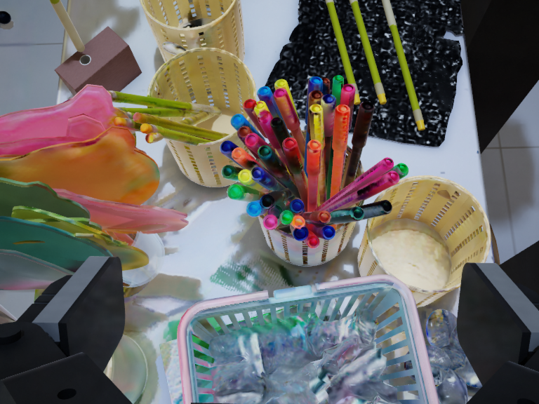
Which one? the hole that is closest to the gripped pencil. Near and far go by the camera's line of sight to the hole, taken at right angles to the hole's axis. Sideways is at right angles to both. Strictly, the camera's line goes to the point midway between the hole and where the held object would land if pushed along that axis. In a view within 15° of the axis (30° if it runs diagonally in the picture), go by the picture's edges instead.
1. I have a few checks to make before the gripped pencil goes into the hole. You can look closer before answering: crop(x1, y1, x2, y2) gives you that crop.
crop(50, 0, 150, 100)
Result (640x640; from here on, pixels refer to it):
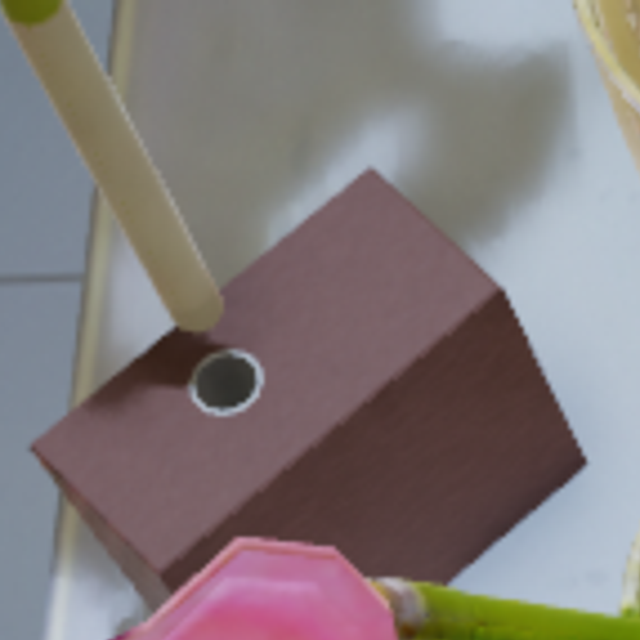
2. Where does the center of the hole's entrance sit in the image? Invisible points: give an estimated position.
(226, 382)
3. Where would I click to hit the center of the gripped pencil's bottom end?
(201, 316)
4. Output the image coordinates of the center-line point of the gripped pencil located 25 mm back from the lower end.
(138, 199)
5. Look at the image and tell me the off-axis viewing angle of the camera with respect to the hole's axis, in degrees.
37 deg
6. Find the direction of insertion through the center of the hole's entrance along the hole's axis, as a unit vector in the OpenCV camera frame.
[0.04, 0.31, 0.95]
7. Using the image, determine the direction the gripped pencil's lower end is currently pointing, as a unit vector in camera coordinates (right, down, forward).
[0.03, 0.38, 0.93]
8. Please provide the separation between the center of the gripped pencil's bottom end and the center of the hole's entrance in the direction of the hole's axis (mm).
11 mm
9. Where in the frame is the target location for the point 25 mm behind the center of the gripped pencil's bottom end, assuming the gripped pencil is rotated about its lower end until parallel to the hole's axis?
(135, 211)
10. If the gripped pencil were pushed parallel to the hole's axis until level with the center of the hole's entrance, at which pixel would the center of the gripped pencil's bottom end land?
(229, 362)
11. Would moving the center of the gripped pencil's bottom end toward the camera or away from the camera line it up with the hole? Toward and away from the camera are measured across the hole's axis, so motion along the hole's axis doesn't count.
toward
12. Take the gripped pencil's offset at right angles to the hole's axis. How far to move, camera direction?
3 mm toward the camera.
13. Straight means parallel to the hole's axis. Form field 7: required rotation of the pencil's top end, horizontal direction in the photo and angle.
Left, 3°
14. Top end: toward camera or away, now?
away
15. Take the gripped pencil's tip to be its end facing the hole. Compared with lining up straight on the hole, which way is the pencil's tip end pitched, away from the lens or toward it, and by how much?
Toward the lens, 3°
